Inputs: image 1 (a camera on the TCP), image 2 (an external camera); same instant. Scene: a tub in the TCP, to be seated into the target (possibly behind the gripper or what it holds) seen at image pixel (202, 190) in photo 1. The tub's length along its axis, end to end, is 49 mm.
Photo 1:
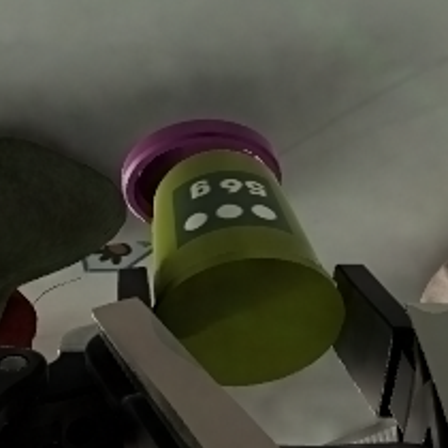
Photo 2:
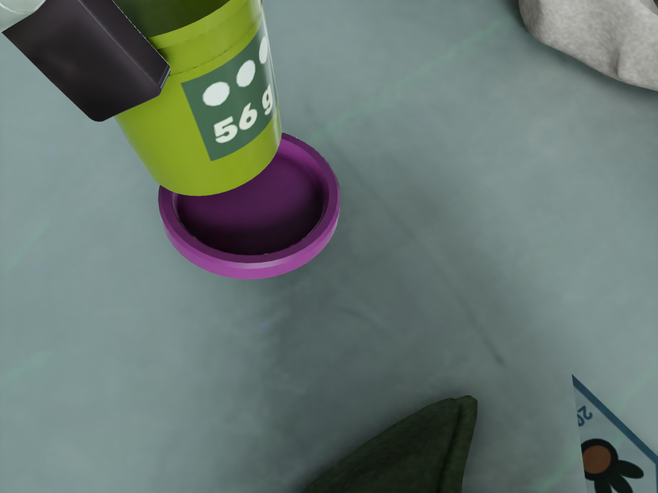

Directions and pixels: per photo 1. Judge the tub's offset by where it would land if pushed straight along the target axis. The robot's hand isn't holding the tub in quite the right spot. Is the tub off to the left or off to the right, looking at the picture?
It's off to the right.

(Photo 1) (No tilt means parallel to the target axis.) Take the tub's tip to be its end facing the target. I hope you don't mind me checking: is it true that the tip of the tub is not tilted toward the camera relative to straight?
Yes

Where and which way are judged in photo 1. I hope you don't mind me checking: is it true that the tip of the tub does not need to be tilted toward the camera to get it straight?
No

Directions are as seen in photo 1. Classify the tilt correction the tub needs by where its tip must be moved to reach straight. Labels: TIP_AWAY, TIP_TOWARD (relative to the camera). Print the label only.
TIP_TOWARD

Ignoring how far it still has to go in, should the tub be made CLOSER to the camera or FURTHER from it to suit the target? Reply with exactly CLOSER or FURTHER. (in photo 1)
FURTHER

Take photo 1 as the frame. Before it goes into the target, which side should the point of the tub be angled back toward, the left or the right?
It should be angled back toward the right.

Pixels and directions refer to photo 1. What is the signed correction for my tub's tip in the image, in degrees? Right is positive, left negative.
2.7°
